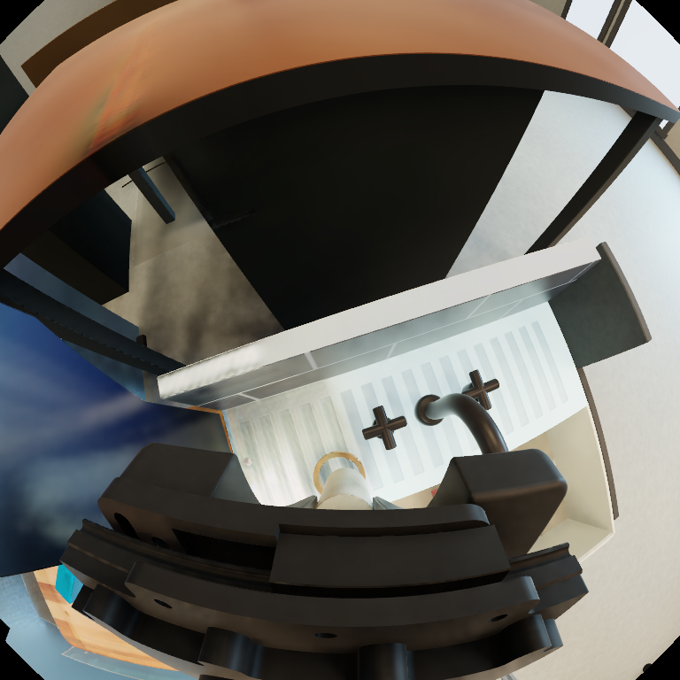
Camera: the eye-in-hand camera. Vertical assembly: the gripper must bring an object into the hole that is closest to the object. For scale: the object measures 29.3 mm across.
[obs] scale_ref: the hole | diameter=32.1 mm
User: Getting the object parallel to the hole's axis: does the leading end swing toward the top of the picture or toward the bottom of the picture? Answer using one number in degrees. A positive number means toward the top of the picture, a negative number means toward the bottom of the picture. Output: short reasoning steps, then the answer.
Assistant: Leading end at [345, 487]
50 mm back along its center line: [345, 504]
If it were straight, that would be at [344, 503]
The difference has a component of 1.0 px toward the bottom of the picture
At about 1.66 px/mm, that's 1.0 / 1.66 = 0.6 mm
Its tail end leans asin(0.6 / 50) = 1° that way, so its leading end points toward the top of the picture
Final answer: -1
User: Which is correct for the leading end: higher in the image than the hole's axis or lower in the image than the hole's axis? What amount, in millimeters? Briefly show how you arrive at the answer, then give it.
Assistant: Leading end at [345, 487], hole at [339, 477]
Gap along the axis ≈ 16.4 mm
Pushed straight in, it lands at [345, 483]
Its miss has a component of 5.6 px toward the bottom of the picture
Scale that way ≈ 1.24 px/mm
Offset = 5.6 / 1.24 = 4.5 mm
Final answer: 4.5 mm lower
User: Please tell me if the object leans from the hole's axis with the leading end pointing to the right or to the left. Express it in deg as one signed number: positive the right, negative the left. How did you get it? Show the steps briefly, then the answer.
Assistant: Leading end at [345, 487]
50 mm back along its center line: [345, 504]
If it were straight, that would be at [344, 503]
The difference has a component of 0.4 px to the right
At about 1.79 px/mm, that's 0.4 / 1.79 = 0.2 mm
Its tail end leans asin(0.2 / 50) = 0° that way
Final answer: 0
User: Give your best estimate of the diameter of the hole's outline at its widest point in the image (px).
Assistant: 42
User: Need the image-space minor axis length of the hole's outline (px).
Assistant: 40
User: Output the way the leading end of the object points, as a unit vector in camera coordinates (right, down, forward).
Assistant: [0.02, 0.27, 0.96]
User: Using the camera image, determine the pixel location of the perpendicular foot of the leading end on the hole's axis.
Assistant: [338, 481]
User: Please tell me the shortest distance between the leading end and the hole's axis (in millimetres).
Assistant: 6.9
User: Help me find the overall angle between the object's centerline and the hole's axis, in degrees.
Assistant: 1
